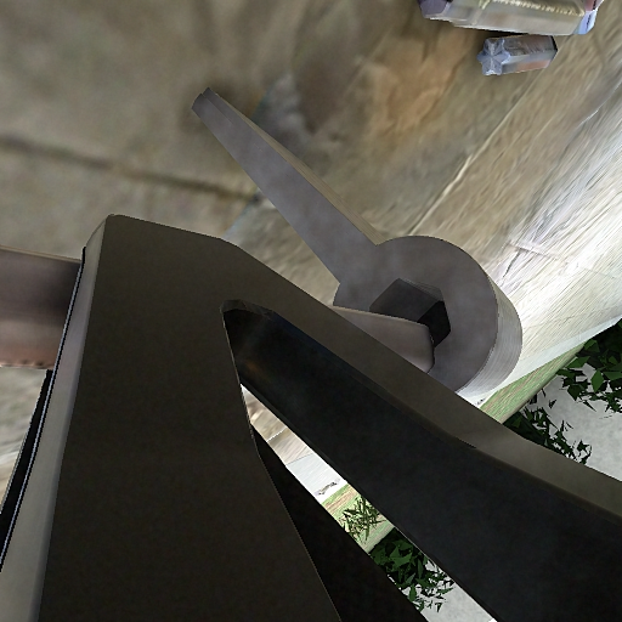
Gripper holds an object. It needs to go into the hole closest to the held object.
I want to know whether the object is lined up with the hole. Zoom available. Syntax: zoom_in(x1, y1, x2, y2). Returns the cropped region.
zoom_in(260, 200, 560, 500)
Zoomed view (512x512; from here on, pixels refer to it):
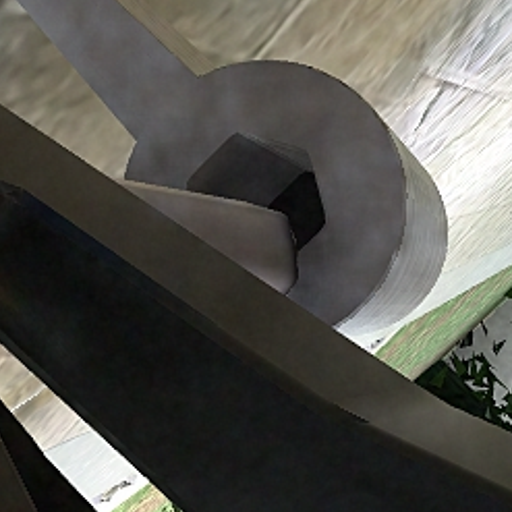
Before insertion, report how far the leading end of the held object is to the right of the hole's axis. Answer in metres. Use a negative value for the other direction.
0.0010
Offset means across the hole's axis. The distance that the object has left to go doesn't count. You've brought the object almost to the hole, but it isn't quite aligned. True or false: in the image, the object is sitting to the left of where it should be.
False
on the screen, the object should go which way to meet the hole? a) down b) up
b
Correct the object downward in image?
No
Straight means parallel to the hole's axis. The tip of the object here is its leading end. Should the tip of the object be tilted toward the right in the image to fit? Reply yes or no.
no
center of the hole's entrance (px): (253, 202)
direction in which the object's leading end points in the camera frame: [0.73, 0.12, 0.67]
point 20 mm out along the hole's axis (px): (184, 177)
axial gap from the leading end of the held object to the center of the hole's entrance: 0.0038 m
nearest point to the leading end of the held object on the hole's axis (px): (242, 198)
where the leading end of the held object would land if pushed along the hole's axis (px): (265, 263)
